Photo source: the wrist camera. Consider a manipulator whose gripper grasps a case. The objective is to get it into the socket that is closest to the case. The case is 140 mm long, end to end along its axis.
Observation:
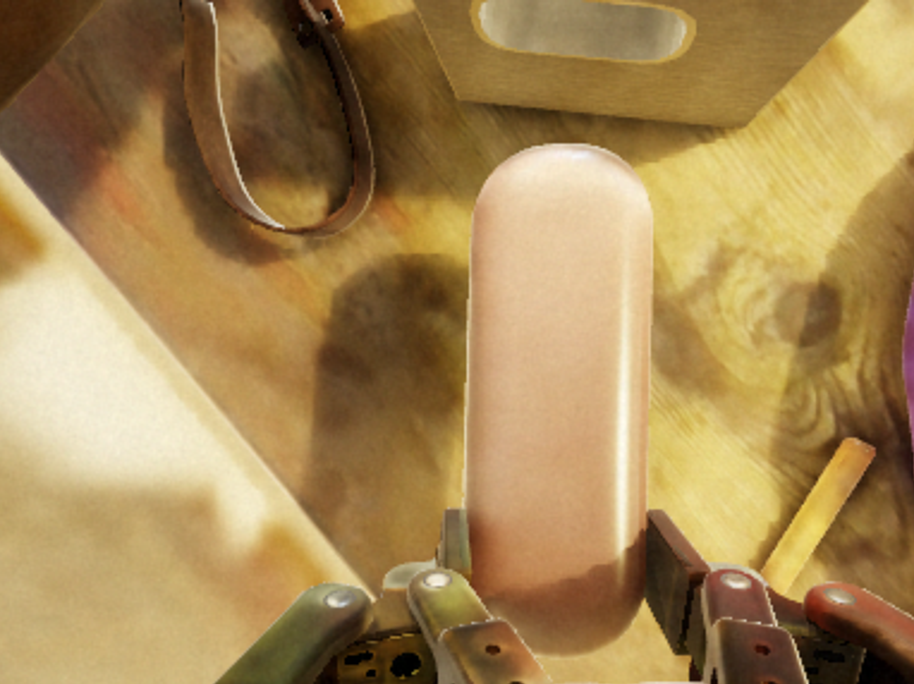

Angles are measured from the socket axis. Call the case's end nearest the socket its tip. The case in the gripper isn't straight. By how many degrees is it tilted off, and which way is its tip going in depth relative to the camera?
15°, tip away from the camera
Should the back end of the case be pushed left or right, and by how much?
Left, 6°
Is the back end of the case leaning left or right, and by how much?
Right, 6°
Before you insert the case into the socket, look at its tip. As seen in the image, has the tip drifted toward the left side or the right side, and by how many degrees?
The left side, 6 degrees
